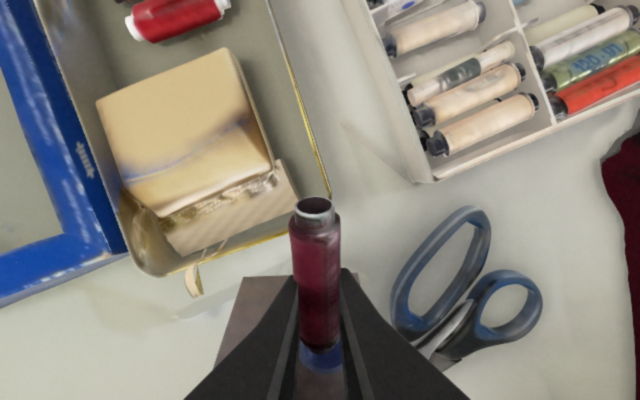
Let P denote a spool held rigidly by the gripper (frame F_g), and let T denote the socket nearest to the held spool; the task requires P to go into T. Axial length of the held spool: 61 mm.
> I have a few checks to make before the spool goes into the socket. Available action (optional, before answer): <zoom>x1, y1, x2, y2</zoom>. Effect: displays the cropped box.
<zoom>210, 160, 450, 400</zoom>
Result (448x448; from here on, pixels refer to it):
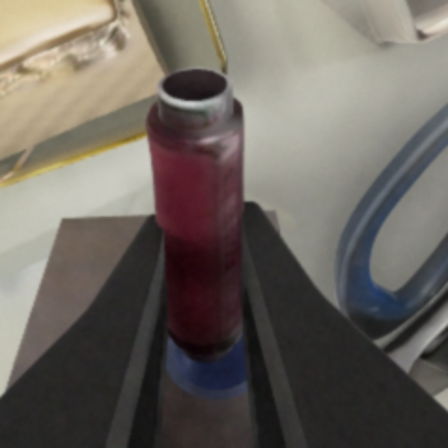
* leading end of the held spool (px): (206, 338)
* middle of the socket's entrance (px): (217, 351)
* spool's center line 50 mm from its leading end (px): (197, 139)
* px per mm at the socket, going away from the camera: 4.1
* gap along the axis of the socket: 1 mm
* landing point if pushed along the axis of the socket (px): (206, 341)
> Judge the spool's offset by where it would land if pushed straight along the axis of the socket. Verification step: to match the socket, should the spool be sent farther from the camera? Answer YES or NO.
NO
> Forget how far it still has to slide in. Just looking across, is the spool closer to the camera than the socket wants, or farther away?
farther away
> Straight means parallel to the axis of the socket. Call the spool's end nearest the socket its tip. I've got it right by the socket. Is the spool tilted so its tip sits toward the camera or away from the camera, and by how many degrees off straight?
Tip away from the camera, 3.8°
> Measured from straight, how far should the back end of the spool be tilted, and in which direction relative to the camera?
3.8°, away from the camera
